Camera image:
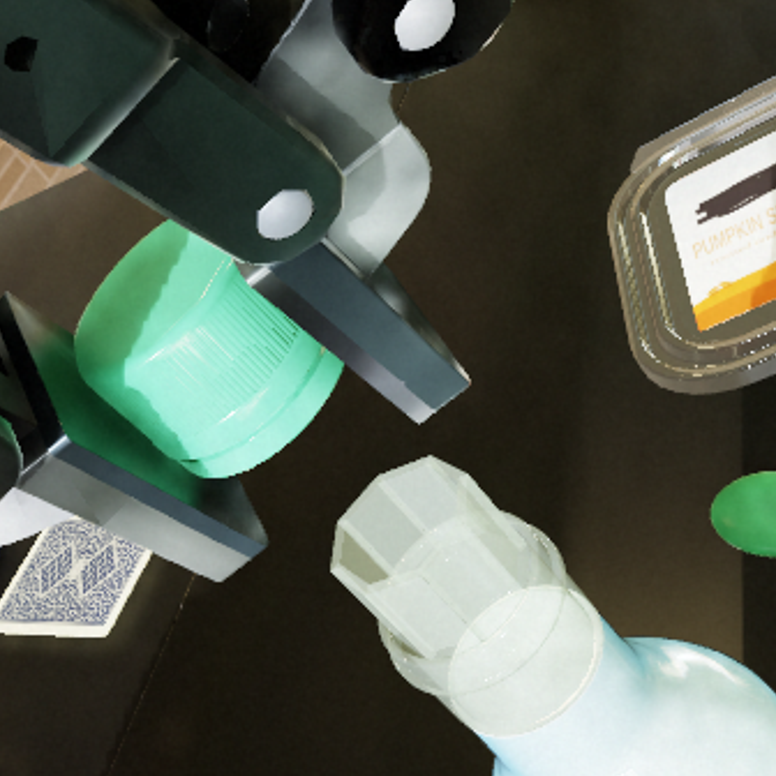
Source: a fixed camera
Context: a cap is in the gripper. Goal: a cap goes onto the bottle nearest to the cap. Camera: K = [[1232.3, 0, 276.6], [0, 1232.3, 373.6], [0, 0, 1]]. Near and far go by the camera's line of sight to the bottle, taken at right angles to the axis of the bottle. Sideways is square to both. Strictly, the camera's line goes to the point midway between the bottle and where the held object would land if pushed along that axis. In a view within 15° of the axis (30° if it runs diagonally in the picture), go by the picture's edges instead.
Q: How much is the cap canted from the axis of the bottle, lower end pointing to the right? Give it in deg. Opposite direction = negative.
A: +3
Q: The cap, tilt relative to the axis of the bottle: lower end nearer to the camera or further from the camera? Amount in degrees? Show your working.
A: If it were straight, the cap would be seen about 61° from end-on
It's seen about 60° from end-on
Its top leans 61 - 60 = 1° nearer to the camera, so its lower end points further from the camera
Answer: further, 1 deg
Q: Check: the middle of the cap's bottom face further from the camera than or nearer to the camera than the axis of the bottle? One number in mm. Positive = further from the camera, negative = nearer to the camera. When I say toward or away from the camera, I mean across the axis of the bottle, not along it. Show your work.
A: Lower end at (261, 387), bottle at (398, 523)
Gap along the axis ≈ 26.2 mm
Pushed straight on, it lands at (388, 522)
Its miss has a component of 7.2 px further from the camera
Scale that way ≈ 5.0 px/mm
Offset = 7.2 / 5.0 = 1.4 mm
Answer: +1.4
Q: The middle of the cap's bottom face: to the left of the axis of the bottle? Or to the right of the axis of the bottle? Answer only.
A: left
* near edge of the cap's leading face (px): (302, 431)
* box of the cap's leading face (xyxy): [179, 300, 350, 479]
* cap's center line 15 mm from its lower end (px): (173, 304)
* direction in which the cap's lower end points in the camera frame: [0.63, 0.60, 0.50]
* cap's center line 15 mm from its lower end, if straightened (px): (178, 297)
